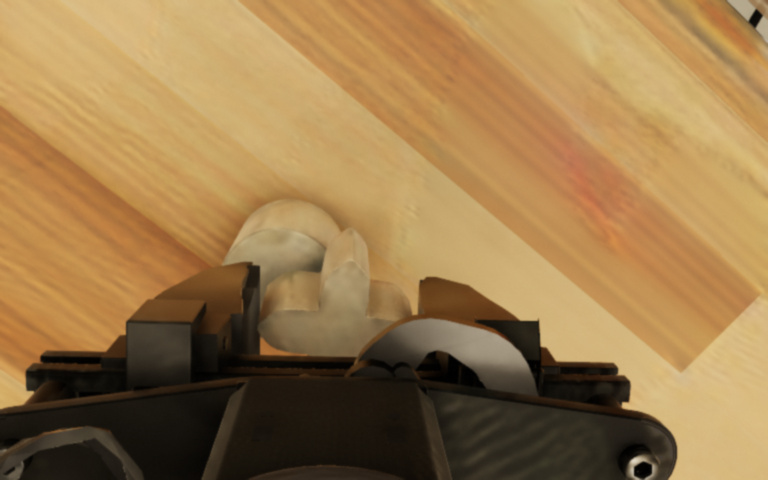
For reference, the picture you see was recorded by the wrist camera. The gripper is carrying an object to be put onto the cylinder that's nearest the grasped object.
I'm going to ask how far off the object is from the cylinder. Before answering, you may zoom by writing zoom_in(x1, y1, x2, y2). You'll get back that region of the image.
zoom_in(120, 10, 550, 440)
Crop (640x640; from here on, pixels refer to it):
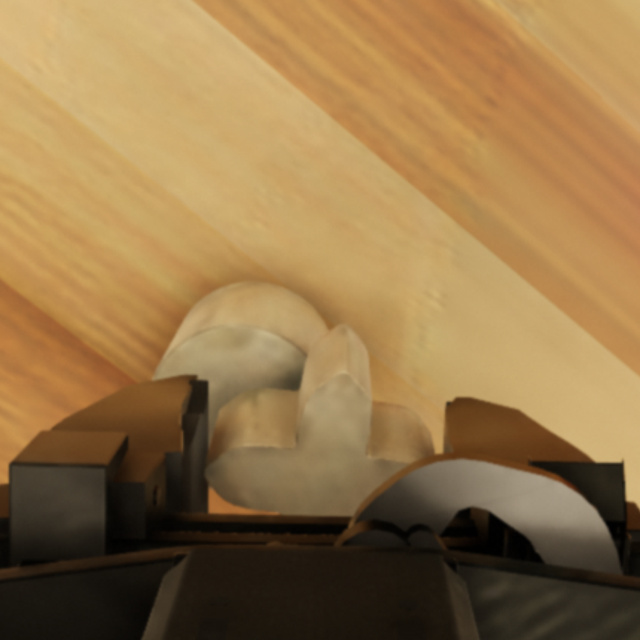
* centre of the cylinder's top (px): (238, 411)
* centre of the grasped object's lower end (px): (326, 424)
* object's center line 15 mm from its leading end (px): (325, 460)
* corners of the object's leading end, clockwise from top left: (214, 410), (345, 318), (435, 437), (307, 524)
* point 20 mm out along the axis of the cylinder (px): (224, 457)
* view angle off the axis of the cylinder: 19.9°
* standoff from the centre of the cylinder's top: 2 mm
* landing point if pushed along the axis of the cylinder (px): (326, 419)
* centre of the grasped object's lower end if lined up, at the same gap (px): (237, 416)
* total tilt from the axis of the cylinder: 1.2°
